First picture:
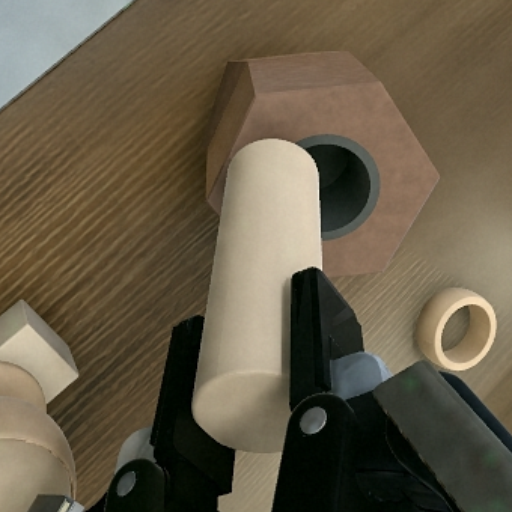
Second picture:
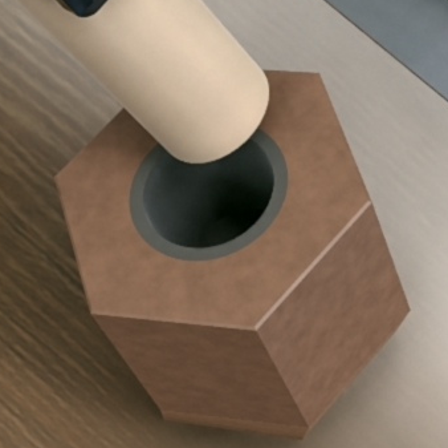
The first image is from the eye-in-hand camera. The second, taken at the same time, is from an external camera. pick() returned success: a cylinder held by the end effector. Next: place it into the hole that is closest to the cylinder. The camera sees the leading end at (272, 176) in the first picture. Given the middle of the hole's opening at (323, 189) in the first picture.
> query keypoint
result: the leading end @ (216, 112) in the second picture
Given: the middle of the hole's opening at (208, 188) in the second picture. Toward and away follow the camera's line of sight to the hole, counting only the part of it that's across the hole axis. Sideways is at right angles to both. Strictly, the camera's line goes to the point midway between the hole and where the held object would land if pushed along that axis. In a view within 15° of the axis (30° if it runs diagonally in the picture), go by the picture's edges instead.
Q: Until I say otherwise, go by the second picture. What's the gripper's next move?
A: Tilt the cylinder's rear end 13 deg to the right and 9 deg nearer to the camera, pivoting on its leading end. Move the cylinder 9.7 mm to the left and 15.7 mm nearer to the camera. Then guide it straight in.
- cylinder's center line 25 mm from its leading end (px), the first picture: (270, 225)
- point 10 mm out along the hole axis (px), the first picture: (328, 200)
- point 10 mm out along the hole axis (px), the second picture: (196, 165)
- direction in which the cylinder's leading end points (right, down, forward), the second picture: [0.44, 0.53, 0.72]
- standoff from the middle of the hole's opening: 4.1 mm
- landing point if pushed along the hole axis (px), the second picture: (220, 121)
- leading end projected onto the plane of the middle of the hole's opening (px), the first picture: (271, 172)
